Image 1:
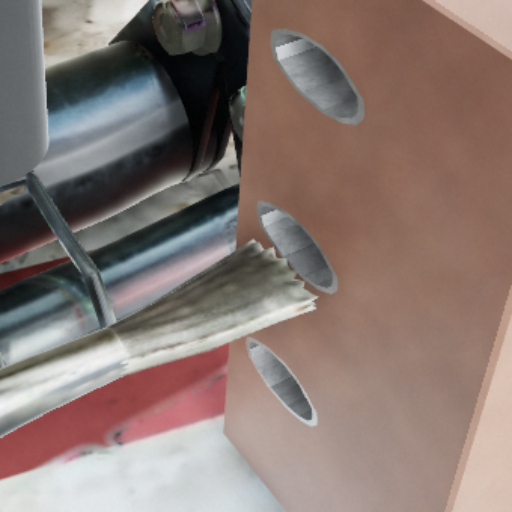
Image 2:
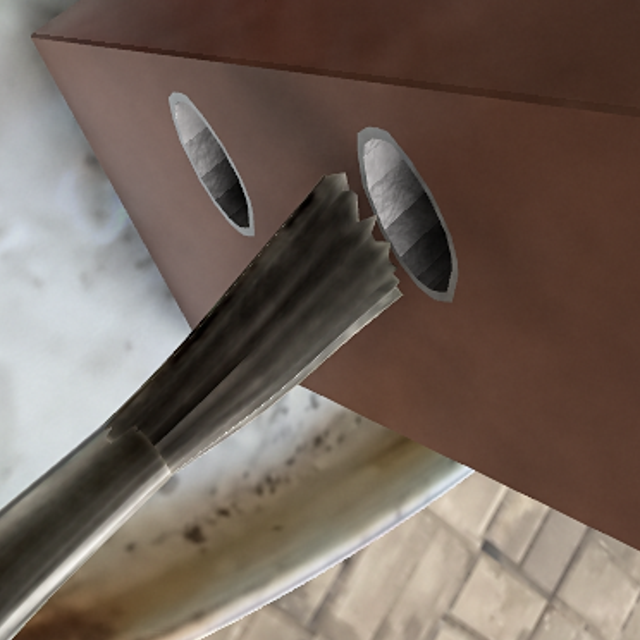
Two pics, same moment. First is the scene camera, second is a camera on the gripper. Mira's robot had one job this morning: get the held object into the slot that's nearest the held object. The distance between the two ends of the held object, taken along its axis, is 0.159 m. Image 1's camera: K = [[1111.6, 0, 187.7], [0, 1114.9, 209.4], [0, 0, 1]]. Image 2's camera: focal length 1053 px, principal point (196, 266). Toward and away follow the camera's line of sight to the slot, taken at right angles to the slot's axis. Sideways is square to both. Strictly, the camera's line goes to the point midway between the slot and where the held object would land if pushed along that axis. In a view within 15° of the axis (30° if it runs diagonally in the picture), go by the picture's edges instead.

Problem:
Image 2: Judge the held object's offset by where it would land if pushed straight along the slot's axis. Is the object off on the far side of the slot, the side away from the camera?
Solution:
Yes

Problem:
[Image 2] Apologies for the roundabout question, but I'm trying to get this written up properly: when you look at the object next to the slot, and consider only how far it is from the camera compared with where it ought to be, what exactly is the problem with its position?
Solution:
It's too far from the camera

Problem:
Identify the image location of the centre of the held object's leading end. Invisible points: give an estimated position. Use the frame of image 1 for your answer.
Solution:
(287, 272)

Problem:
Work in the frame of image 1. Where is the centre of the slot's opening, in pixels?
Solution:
(295, 245)

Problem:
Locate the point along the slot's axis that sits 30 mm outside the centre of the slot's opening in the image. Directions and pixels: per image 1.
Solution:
(127, 318)

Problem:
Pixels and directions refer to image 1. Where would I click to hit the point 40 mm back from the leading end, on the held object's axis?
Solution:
(56, 373)

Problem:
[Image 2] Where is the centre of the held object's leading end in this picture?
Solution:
(370, 231)

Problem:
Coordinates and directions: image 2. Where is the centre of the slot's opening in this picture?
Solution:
(409, 219)

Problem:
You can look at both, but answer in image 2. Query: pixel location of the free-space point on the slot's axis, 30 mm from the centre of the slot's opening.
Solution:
(182, 428)

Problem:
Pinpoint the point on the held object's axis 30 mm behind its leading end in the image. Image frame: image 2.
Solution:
(143, 432)

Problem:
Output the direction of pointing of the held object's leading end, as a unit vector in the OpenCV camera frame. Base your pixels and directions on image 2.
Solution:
[0.72, -0.60, 0.34]

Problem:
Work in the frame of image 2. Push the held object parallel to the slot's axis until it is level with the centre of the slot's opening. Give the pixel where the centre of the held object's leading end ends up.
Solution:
(383, 219)

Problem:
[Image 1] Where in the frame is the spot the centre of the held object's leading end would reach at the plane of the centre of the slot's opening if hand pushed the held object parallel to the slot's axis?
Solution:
(297, 267)

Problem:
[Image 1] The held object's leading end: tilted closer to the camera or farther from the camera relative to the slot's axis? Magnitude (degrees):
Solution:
Closer, 1 degree

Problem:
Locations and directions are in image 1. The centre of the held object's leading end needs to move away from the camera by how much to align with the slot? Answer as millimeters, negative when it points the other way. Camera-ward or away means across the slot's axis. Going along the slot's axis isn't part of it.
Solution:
-2
